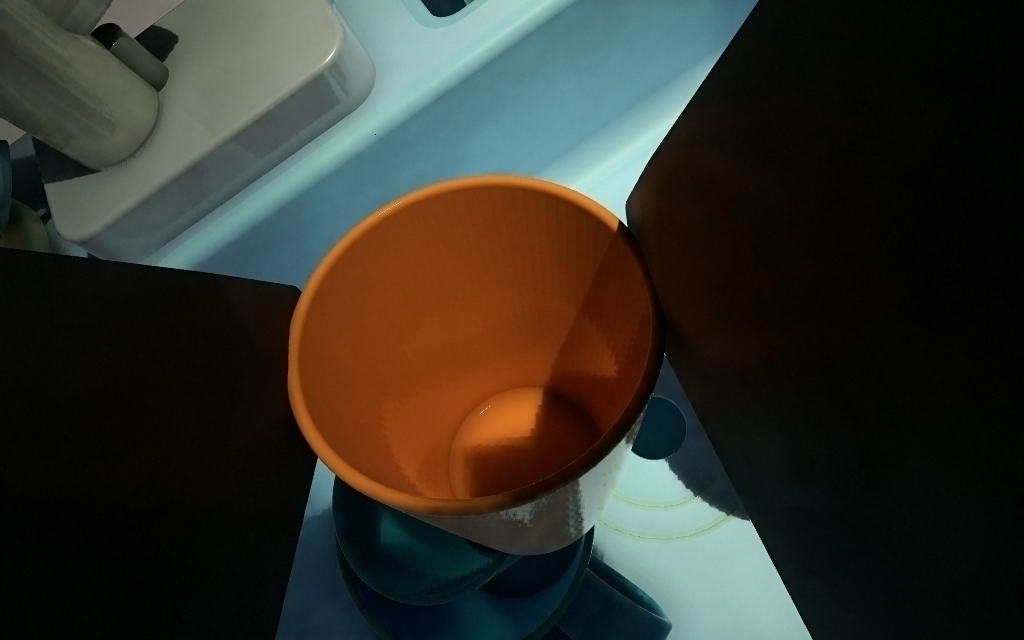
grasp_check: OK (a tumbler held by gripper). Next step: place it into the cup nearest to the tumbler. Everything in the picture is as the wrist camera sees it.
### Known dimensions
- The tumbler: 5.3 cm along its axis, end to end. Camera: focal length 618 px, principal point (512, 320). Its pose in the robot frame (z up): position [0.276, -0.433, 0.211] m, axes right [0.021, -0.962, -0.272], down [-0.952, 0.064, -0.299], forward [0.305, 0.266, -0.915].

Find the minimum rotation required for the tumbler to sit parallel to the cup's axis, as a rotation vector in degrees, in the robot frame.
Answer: [-7, -13, 0]
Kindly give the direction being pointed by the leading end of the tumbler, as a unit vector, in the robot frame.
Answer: [-0.22, 0.12, -0.97]
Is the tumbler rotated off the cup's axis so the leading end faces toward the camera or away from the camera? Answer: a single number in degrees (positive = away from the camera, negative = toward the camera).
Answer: +5
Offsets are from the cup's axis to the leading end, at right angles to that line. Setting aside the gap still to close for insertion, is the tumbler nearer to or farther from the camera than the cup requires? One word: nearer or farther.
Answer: nearer
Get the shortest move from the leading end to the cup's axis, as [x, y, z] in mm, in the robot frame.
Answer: [-4.1, 22.7, 0.0]
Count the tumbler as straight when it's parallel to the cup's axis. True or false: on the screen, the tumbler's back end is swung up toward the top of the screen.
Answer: True
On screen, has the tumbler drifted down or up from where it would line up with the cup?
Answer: Up
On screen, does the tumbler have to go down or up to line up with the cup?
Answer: Down
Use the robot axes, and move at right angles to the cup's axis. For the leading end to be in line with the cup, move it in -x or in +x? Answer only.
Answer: -x
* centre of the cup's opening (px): (424, 491)
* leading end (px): (529, 467)
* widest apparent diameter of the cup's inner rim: 202 px
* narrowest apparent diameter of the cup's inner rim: 178 px
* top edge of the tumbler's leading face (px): (545, 389)
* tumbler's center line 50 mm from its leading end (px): (473, 329)
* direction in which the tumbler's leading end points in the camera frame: [0.15, 0.50, 0.85]
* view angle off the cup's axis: 24°
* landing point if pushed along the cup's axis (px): (537, 469)
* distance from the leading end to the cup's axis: 23.1 mm
